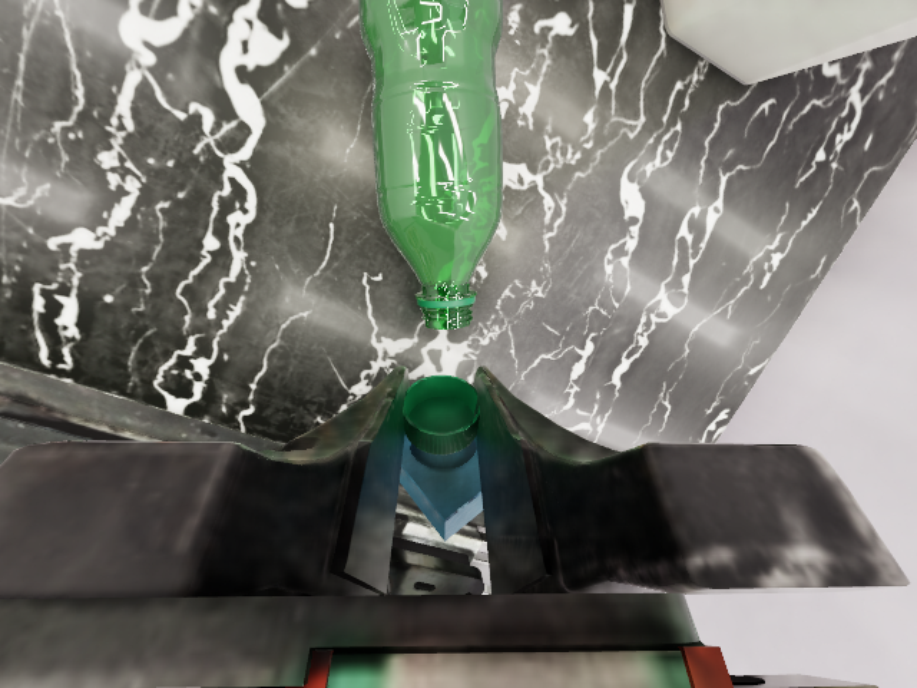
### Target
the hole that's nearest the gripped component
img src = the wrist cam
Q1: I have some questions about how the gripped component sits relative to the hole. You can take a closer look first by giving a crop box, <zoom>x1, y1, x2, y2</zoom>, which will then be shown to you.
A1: <zoom>360, 370, 610, 620</zoom>
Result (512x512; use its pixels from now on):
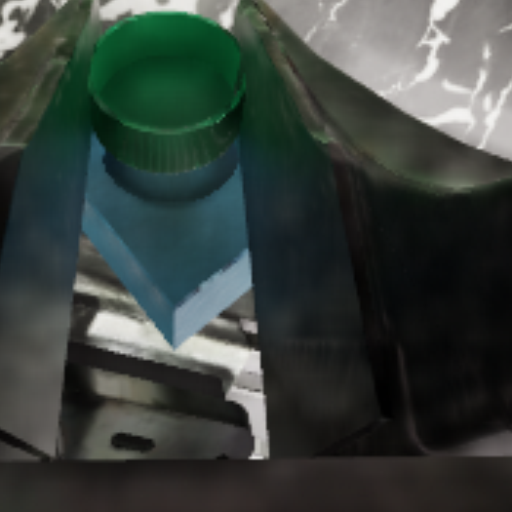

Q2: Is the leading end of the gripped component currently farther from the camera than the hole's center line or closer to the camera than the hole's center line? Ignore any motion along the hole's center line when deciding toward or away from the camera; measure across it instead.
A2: Closer
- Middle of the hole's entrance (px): (171, 142)
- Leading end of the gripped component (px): (167, 111)
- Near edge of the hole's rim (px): (171, 204)
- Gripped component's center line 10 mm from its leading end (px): (167, 76)
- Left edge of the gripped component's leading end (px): (90, 111)
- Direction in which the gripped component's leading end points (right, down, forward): [-0.04, 0.78, 0.63]
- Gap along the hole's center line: 35.0 mm
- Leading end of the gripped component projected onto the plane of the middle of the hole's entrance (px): (167, 215)
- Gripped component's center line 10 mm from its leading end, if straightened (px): (167, 75)
